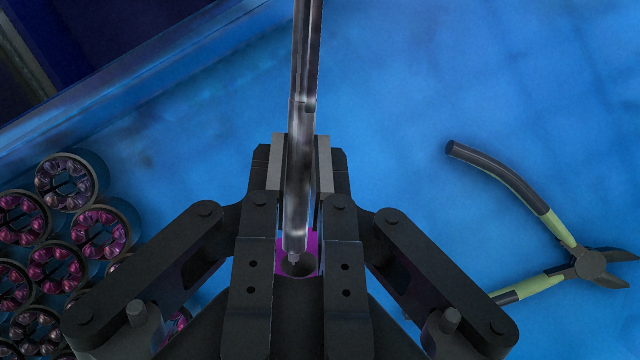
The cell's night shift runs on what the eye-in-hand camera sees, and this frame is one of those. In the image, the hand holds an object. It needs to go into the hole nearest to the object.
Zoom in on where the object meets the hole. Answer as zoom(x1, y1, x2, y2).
zoom(250, 200, 360, 310)
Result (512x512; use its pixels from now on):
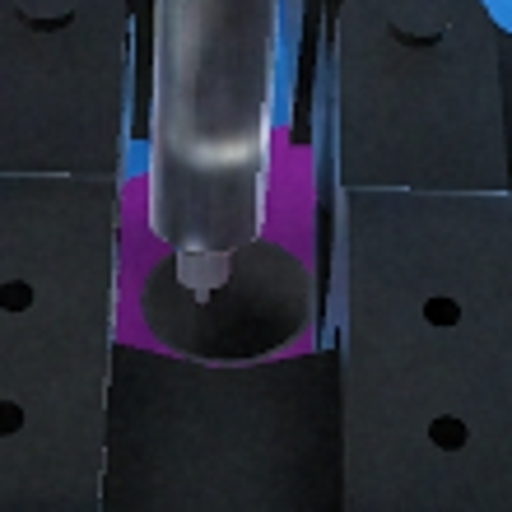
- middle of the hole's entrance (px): (228, 298)
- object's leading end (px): (201, 301)
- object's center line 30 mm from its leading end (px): (215, 49)
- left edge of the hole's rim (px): (147, 300)
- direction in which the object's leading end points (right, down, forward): [-0.07, 0.90, 0.42]
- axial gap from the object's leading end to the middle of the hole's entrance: 1.8 mm
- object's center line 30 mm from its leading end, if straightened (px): (195, 86)
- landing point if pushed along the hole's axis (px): (201, 313)
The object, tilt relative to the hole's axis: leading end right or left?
left
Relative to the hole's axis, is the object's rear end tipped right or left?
right
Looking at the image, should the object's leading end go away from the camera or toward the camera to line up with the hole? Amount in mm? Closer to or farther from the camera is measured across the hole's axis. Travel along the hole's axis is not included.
away, 2.1 mm
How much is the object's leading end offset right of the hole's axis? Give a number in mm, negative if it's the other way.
-2.9
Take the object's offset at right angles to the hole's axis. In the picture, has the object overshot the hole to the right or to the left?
It has overshot to the left.
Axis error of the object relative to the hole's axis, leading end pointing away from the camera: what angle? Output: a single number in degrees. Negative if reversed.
-12
